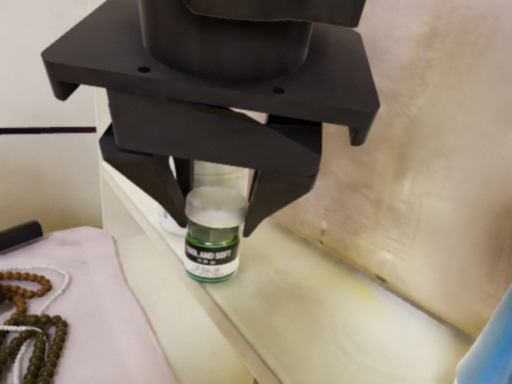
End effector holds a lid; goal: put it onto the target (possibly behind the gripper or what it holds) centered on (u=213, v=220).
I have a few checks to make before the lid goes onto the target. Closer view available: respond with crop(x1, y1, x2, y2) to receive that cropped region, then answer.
crop(150, 160, 260, 270)
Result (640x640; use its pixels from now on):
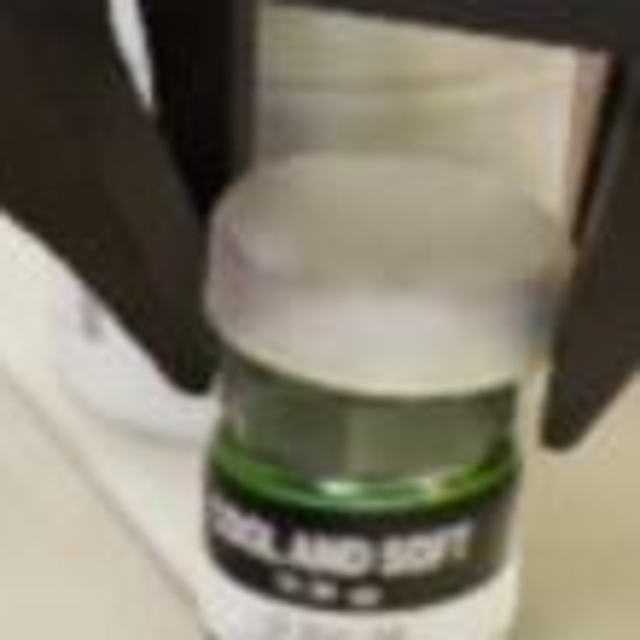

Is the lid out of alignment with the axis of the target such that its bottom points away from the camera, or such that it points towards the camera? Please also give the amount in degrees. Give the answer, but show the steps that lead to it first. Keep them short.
Bottom at (386, 311)
10 mm back along its center line: (397, 211)
If it were straight, that would be at (392, 207)
The difference has a component of 2.9 px towards the camera
At about 3.61 px/mm, that's 2.9 / 3.61 = 0.8 mm
Its upper end leans asin(0.8 / 10) = 5° that way, so its bottom points away from the camera
Answer: 5 degrees away

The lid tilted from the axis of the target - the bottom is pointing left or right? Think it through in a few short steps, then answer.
Bottom at (386, 311)
10 mm back along its center line: (397, 211)
If it were straight, that would be at (392, 207)
The difference has a component of 5.6 px right
At about 11.31 px/mm, that's 5.6 / 11.31 = 0.5 mm
Its upper end leans asin(0.5 / 10) = 3° that way, so its bottom points left
Answer: left

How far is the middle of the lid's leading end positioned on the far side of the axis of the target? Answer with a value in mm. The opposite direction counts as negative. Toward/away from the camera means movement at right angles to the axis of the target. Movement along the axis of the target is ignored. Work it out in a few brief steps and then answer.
Bottom at (386, 311), target at (370, 349)
Gap along the axis ≈ 4.3 mm
Pushed straight on, it lands at (384, 355)
Its miss has a component of 5.4 px towards the camera
Scale that way ≈ 4.23 px/mm
Offset = 5.4 / 4.23 = 1.3 mm
Answer: -1.3

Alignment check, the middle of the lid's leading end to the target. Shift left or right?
left

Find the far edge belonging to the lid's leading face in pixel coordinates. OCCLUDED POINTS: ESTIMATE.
(390, 238)

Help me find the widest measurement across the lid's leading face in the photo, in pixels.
361

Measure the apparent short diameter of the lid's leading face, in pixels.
160

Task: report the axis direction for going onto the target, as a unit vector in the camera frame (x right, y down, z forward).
[-0.08, 0.95, 0.30]

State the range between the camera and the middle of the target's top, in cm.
19.0 cm

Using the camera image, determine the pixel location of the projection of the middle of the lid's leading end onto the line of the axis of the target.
(372, 305)
